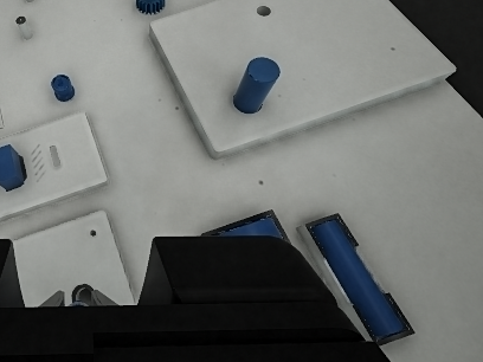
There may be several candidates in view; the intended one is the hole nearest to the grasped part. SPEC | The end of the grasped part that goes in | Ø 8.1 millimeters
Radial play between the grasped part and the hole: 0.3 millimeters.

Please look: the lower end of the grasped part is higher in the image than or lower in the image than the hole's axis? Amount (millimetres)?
Lower, 5 mm
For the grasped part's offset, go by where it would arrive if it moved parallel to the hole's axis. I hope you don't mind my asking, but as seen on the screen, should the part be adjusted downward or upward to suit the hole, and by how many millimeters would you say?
Upward, 5 mm
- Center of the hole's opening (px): [83, 297]
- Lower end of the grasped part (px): [77, 310]
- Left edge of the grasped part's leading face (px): [68, 310]
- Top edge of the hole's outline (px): [83, 287]
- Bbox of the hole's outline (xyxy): [75, 287, 92, 307]
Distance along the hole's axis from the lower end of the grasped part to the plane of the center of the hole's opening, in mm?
Can't tell exactly from nearly end-on: probably 23 to 45 mm. A look from the side would help.
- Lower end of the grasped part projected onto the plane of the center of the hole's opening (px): [86, 308]
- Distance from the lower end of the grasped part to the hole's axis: 5 mm
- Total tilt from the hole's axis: 12 degrees
